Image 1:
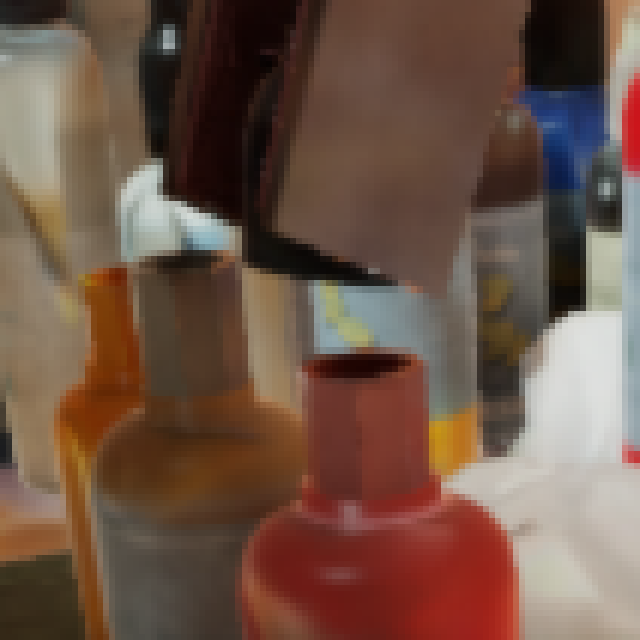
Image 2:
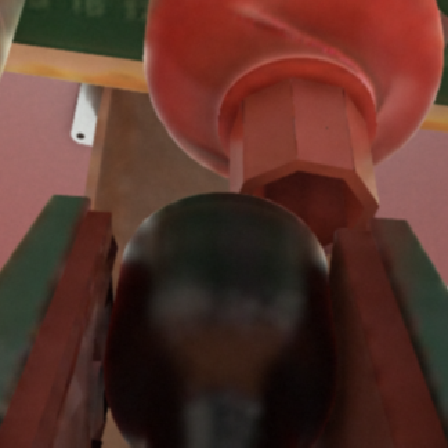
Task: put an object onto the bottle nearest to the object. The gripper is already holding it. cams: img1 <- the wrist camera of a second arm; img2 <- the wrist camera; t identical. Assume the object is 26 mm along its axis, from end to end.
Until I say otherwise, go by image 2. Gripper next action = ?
Swing the object's rear end 12° away from the camera, pivoting on its leading end. Move the object 0.78 cm right. Then guide it straight on.
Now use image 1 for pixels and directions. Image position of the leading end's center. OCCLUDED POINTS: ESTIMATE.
[321, 275]
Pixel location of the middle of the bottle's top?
[362, 365]
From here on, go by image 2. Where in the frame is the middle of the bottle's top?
[304, 213]
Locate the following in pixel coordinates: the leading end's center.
[224, 275]
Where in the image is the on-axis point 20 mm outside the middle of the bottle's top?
[318, 391]
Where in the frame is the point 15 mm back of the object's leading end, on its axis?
[220, 397]
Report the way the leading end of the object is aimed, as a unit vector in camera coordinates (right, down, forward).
[0.02, -0.51, 0.86]
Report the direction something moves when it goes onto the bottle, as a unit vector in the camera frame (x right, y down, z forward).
[0.01, -0.68, 0.73]
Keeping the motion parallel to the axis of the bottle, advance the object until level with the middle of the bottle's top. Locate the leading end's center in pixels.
[224, 213]
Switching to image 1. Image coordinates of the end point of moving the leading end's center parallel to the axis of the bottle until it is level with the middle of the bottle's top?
[327, 352]
